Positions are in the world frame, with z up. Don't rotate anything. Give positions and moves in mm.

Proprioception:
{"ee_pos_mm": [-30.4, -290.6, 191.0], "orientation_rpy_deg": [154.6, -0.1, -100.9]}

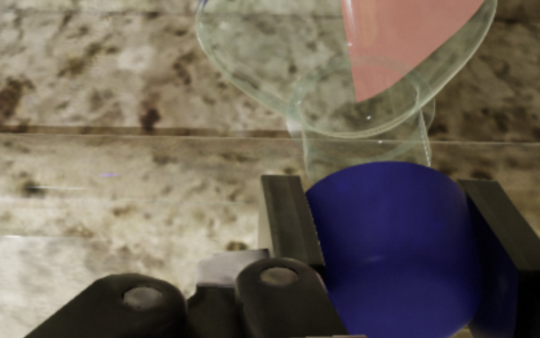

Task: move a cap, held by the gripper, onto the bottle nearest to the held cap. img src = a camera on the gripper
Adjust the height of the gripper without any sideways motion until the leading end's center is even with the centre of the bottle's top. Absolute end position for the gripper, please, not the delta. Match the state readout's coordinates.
[-30.4, -290.6, 169.9]
